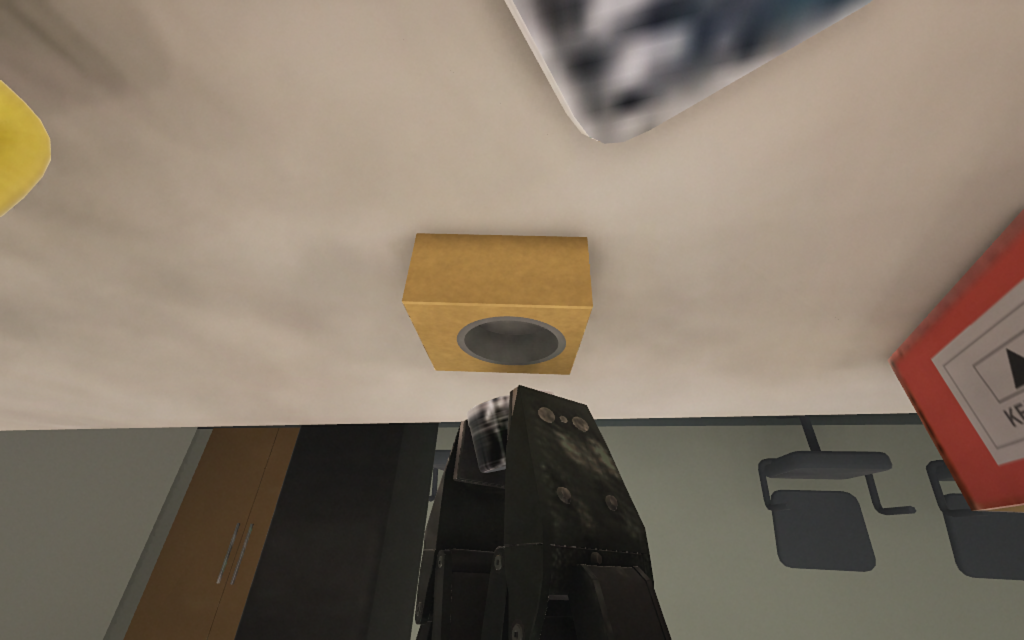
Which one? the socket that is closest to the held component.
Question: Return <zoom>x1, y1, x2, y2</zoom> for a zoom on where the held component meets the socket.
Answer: <zoom>430, 290, 580, 440</zoom>
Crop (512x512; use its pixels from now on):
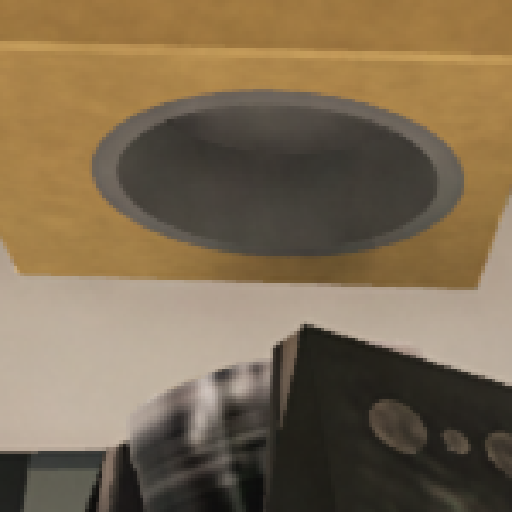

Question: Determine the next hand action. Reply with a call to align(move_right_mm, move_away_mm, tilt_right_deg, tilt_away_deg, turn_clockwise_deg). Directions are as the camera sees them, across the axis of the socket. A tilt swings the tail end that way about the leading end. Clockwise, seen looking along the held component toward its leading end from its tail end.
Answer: align(-0.7, -11.7, -15, -6, 0)
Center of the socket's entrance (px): (277, 183)
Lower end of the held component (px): (276, 388)
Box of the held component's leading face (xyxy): [125, 338, 423, 431]
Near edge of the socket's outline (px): (280, 104)
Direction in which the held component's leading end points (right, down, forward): [-0.23, -0.89, 0.40]
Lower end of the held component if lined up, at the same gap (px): (270, 350)
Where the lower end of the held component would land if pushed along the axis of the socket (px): (282, 231)
